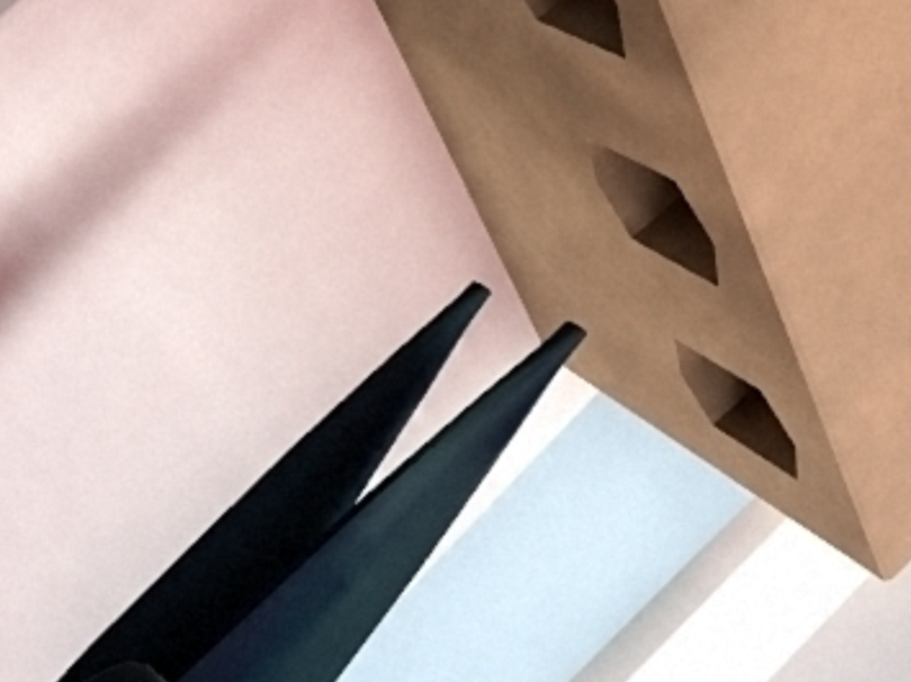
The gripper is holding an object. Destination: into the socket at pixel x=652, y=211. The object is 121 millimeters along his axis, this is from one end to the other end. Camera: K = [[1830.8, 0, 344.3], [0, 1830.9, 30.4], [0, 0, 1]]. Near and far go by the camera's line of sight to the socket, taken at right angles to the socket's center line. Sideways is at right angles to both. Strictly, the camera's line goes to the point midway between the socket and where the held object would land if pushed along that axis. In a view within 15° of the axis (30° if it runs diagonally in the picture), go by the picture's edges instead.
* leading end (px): (529, 303)
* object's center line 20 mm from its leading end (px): (336, 527)
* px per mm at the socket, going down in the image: 13.5
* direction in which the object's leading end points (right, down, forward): [0.66, -0.68, 0.32]
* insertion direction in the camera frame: [0.76, -0.58, 0.30]
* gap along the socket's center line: 14.8 mm
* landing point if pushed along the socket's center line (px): (681, 173)
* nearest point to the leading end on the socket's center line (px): (510, 334)

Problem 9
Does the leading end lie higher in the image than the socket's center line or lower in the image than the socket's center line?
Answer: higher

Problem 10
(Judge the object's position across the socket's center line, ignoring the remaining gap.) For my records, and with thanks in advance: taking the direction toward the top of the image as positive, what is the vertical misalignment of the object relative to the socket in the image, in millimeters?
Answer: +0.7 mm

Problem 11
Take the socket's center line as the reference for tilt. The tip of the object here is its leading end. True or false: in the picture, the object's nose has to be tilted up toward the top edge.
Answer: False

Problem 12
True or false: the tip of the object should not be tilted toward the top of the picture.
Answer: True

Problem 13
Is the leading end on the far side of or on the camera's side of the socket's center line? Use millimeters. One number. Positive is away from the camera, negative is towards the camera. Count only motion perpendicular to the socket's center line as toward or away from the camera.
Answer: -9.0

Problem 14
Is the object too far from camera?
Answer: No
